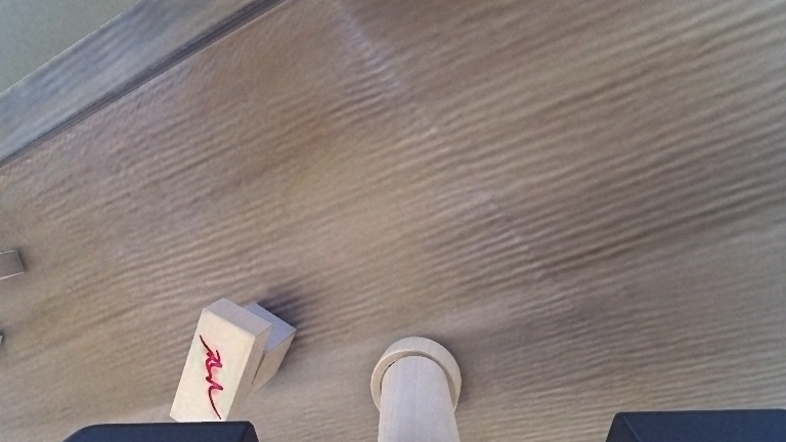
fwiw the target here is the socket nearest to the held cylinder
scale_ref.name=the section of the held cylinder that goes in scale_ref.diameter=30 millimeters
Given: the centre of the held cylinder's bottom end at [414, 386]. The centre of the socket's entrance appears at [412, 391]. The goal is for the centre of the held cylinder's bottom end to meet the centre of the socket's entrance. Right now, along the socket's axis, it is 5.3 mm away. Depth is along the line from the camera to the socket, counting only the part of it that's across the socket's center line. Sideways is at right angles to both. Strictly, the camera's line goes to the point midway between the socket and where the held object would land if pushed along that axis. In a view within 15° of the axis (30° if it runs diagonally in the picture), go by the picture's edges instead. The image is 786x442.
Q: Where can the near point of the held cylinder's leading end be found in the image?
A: [426, 357]
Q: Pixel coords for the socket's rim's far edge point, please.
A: [400, 420]
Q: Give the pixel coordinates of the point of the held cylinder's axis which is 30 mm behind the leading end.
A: [417, 428]
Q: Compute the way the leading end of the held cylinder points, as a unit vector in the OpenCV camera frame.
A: [0.02, -0.16, 0.99]
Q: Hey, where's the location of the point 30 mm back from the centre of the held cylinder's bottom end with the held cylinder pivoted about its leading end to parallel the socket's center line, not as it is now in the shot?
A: [398, 425]
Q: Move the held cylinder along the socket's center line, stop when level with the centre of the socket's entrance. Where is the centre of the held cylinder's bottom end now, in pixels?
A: [417, 380]
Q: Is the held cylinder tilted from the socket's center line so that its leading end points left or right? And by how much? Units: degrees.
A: left, 14°
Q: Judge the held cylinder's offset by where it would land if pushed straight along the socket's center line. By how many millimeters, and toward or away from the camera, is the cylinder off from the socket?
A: 6 mm toward the camera.
